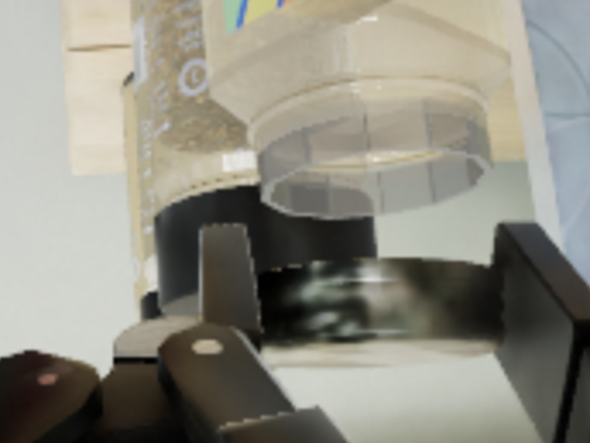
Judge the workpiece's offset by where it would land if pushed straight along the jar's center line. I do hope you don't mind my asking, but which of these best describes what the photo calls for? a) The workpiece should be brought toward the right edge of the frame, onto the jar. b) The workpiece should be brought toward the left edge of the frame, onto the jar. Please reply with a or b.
a

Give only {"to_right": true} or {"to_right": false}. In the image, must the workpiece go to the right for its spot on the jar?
{"to_right": true}

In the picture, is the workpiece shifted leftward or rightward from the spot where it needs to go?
It's shifted leftward.

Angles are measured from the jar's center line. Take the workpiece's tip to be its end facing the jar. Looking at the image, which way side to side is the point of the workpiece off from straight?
Right

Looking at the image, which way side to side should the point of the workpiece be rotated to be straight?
Left

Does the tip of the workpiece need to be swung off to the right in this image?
No.
